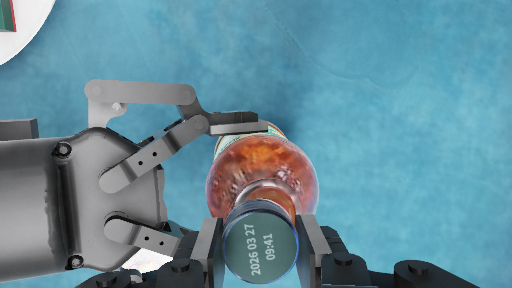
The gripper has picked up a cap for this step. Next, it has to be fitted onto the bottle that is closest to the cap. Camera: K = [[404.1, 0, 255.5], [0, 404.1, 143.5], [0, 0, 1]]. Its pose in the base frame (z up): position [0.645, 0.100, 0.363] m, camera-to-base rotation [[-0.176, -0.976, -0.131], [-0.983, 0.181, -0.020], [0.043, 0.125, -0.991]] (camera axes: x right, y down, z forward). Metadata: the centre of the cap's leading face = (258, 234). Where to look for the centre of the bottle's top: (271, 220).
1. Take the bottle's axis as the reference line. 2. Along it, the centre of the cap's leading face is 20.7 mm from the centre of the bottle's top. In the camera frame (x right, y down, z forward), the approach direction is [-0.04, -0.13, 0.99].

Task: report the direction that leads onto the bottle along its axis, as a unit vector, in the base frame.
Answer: [0.00, 0.00, -1.00]

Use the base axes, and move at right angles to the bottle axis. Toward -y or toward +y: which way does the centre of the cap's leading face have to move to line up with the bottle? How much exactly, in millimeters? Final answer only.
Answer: 6.2 mm -y

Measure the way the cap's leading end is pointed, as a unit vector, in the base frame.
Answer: [-0.02, 0.00, -1.00]

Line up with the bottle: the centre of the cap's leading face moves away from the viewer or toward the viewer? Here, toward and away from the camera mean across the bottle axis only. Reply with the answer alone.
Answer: Away

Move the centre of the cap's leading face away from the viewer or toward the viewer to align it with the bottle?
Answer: Away

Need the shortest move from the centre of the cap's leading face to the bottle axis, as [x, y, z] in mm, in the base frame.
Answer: [-2.6, -6.2, 0.0]

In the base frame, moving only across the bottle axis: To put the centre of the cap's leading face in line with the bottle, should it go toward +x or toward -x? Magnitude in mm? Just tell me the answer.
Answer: 2.6 mm -x

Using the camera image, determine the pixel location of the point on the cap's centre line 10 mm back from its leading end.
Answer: (260, 242)

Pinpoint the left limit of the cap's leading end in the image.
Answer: (223, 241)

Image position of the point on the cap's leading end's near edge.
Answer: (251, 199)

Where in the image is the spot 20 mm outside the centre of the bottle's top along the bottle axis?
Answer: (275, 236)

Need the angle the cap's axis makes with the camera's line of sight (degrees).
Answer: 19

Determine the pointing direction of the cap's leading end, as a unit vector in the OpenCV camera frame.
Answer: [-0.04, -0.10, 0.99]

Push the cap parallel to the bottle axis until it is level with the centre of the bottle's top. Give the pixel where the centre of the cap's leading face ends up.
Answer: (256, 217)
